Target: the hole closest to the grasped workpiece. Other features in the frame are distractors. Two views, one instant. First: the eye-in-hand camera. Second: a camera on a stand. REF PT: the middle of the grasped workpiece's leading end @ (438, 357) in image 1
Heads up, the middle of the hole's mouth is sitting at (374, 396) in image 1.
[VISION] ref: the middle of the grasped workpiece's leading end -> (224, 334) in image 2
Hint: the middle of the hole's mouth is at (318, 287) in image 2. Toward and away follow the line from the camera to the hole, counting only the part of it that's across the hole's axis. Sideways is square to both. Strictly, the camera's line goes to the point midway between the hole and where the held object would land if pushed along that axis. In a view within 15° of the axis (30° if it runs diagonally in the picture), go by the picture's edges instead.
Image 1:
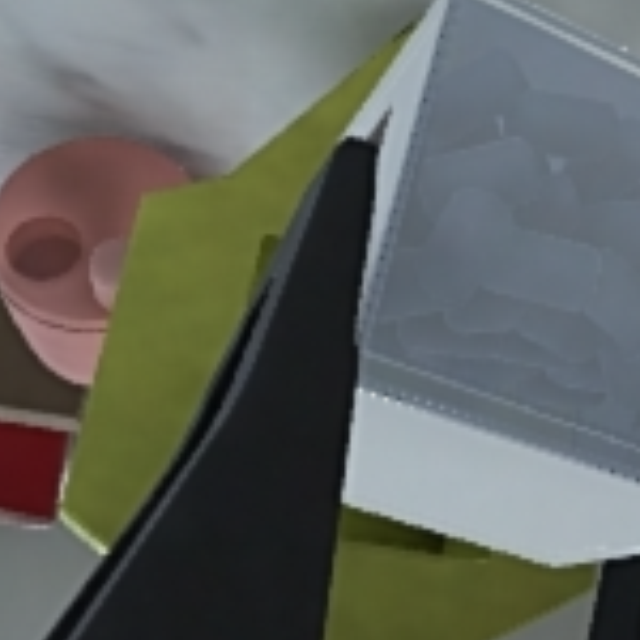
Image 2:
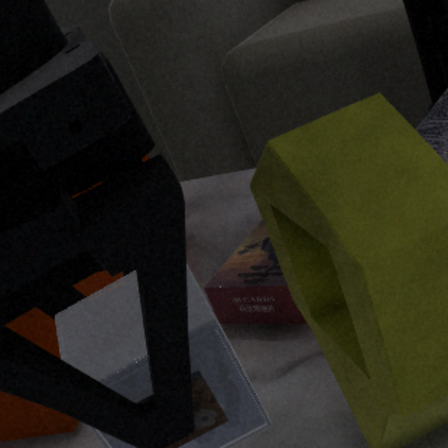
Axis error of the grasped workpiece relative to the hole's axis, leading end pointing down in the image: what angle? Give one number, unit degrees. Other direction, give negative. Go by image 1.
1
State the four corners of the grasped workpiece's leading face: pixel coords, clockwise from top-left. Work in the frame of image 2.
(177, 245), (231, 345), (273, 426), (215, 319)
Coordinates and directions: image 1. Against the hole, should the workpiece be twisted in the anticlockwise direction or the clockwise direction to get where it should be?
anticlockwise
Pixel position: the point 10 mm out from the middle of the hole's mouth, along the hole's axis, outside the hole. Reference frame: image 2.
(289, 302)
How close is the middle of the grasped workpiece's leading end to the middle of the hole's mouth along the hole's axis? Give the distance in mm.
31.4 mm
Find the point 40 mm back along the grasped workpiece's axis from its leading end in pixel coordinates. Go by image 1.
(600, 252)
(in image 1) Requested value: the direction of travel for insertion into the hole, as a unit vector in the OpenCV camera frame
[-0.35, 0.29, 0.89]
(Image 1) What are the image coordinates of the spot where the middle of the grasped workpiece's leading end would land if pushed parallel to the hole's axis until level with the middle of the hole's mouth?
(373, 397)
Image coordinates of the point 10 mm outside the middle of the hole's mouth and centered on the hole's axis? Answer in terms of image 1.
(392, 385)
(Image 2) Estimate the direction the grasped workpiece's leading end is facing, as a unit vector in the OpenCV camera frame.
[0.88, -0.47, -0.06]
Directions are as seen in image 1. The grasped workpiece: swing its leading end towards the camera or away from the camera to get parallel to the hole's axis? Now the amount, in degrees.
away, 5 deg
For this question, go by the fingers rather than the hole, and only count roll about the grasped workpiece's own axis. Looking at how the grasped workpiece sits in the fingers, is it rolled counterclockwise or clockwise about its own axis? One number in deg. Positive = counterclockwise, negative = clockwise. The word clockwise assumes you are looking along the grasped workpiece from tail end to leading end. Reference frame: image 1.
-4
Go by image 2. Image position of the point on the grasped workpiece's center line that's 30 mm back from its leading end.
(135, 382)
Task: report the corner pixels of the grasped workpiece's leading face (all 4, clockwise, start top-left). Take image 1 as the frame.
(326, 156), (602, 269), (555, 569), (226, 470)
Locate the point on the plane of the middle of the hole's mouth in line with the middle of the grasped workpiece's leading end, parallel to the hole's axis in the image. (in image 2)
(319, 287)
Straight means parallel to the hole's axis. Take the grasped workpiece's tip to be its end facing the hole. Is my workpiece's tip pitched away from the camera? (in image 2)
No.
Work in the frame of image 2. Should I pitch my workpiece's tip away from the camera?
Yes.
